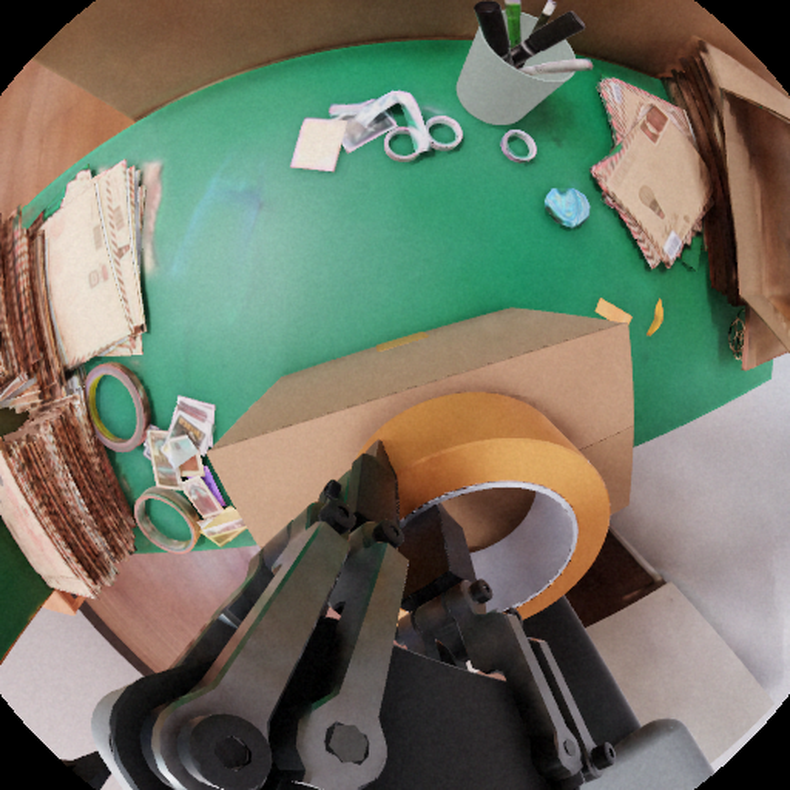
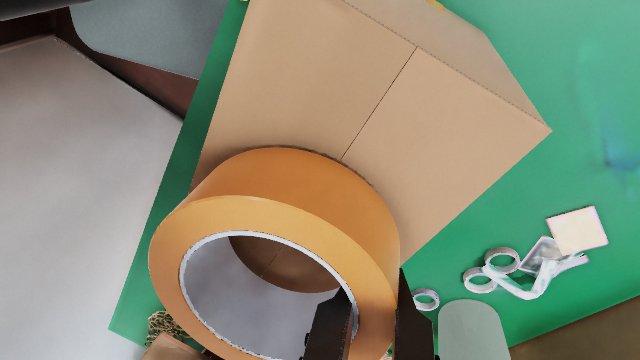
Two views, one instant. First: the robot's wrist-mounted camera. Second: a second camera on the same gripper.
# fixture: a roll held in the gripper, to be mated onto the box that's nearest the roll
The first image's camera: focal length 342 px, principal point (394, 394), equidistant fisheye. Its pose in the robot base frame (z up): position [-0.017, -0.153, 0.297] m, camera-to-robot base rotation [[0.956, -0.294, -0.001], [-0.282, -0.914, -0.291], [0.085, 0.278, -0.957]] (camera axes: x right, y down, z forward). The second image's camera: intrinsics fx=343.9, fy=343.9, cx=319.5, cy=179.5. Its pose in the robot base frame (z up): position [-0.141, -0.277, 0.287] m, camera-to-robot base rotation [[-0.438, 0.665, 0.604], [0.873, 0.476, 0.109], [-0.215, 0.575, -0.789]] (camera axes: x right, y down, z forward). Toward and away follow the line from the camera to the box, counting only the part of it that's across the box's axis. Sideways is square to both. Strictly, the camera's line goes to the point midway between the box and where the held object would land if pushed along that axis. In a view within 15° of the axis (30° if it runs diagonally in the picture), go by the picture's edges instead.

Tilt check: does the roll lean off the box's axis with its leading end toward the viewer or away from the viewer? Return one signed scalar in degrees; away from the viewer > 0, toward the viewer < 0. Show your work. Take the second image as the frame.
If it were straight, the roll would be seen about 49° from end-on
It's seen about 44° from end-on
Its back end leans 49 - 44 = 5° toward the viewer, so its leading end points away from the viewer
Answer: +5
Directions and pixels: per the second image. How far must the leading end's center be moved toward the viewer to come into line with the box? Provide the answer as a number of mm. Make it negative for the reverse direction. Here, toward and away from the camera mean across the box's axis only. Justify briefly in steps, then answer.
The second image: leading end at (293, 241), box at (293, 228)
The first image: leading end at (462, 501), box at (458, 495)
Let g be the gap along the axis, d the offset away from the second image's camera, and s the offset to the right in the second image
s ≈ 2.3 mm
In the second image it looks 6.5 mm out along the axis: 0.73 g + 0.68 d - 0.01 s = 6.5
In the first image it looks 0.5 mm across the axis (right is positive): 1.0 d - 0.01 s = 0.5
Solving: g = 8.4 mm, d = 0.5 mm
Answer: +0.5
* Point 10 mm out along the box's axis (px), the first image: (463, 506)
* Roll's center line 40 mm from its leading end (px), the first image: (480, 562)
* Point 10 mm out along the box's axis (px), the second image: (288, 241)
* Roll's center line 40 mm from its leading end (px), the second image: (267, 301)
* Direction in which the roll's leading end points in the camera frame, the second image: [0.22, -0.50, 0.84]
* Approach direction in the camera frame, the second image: [0.21, -0.58, 0.79]
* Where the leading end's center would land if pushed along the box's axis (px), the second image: (297, 231)
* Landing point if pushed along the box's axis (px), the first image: (458, 492)
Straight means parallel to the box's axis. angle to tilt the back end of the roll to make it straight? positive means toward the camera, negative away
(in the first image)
+2°
